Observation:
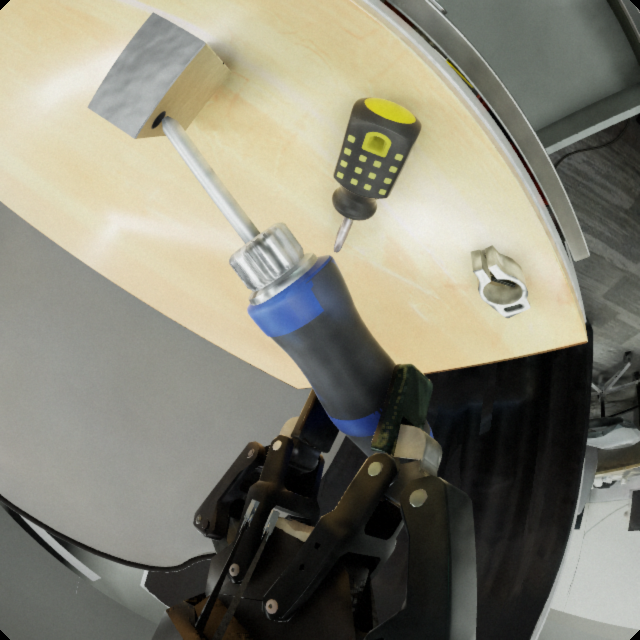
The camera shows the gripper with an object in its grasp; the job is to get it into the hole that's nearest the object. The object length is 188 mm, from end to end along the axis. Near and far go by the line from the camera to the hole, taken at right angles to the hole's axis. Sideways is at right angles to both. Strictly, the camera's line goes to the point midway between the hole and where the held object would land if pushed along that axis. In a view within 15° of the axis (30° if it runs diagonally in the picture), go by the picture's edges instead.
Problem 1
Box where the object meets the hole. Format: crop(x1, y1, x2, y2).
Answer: crop(150, 50, 270, 170)
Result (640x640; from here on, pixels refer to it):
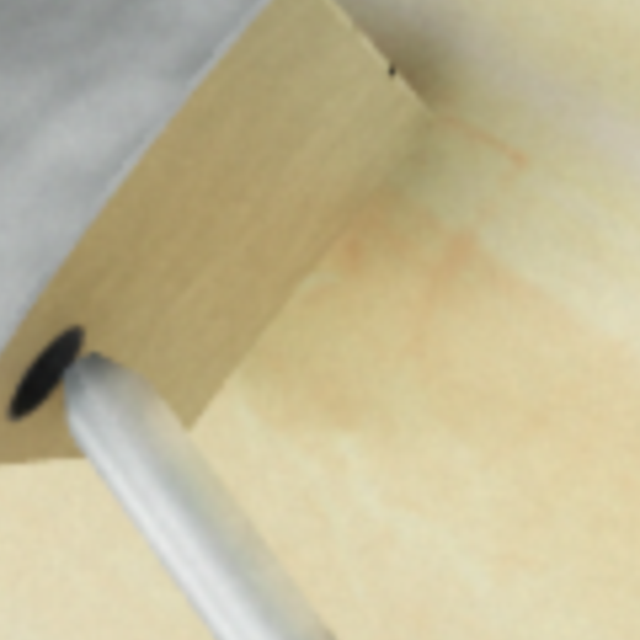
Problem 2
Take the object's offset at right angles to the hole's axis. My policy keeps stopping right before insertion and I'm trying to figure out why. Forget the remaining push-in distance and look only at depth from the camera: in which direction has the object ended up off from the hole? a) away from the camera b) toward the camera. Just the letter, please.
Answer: b
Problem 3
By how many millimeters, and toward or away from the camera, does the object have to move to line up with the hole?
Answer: 3.6 mm away from the camera.
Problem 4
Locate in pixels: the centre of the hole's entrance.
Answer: (46, 373)
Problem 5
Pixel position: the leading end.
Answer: (82, 366)
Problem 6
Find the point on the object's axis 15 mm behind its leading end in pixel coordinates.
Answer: (187, 521)
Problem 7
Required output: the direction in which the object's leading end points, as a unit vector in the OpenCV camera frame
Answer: [-0.54, -0.77, -0.33]
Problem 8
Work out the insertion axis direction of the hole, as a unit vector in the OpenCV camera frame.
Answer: [-0.73, -0.51, -0.45]
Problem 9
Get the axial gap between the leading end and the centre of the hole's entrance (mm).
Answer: 3.2
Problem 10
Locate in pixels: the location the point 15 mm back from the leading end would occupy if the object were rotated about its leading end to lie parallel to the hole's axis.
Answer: (245, 479)
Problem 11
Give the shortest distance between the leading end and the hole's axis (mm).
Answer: 4.0
